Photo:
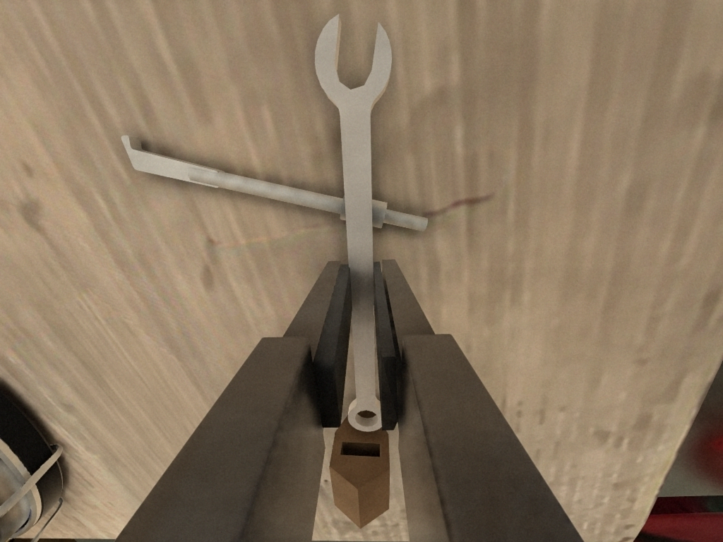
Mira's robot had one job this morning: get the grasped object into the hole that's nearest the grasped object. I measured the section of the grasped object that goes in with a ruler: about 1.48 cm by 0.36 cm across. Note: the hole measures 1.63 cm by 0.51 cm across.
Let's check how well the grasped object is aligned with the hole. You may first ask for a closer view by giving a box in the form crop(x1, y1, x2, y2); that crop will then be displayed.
crop(270, 330, 470, 530)
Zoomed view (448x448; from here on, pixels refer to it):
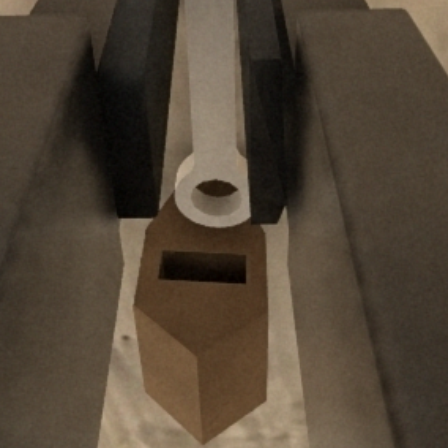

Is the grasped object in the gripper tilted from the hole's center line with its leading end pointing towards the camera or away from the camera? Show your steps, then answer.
Leading end at (218, 217)
30 mm back along its center line: (212, 89)
If it were straight, that would be at (213, 93)
The difference has a component of 4.3 px away from the camera
At about 4.8 px/mm, that's 4.3 / 4.8 = 0.9 mm
Its back end leans asin(0.9 / 30) = 2° that way, so its leading end points towards the camera
Answer: Towards

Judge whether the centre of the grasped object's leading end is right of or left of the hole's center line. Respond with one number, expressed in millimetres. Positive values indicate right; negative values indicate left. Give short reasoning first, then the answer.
Leading end at (218, 217), hole at (202, 266)
Gap along the axis ≈ 10.9 mm
Pushed straight in, it lands at (219, 255)
Its miss has a component of 17.2 px right
Scale that way ≈ 5.26 px/mm
Offset = 17.2 / 5.26 = 3.3 mm
Answer: 3.3

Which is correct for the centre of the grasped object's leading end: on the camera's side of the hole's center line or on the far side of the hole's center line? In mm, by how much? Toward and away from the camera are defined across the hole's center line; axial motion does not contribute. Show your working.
Leading end at (218, 217), hole at (202, 266)
Gap along the axis ≈ 10.9 mm
Pushed straight in, it lands at (219, 255)
Its miss has a component of 10.2 px away from the camera
Scale that way ≈ 5.67 px/mm
Offset = 10.2 / 5.67 = 1.8 mm
Answer: Far side, 1.8 mm

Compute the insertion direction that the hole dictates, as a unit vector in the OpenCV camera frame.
[0.03, 0.92, 0.38]

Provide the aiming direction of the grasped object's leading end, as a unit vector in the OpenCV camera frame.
[0.04, 0.93, 0.36]
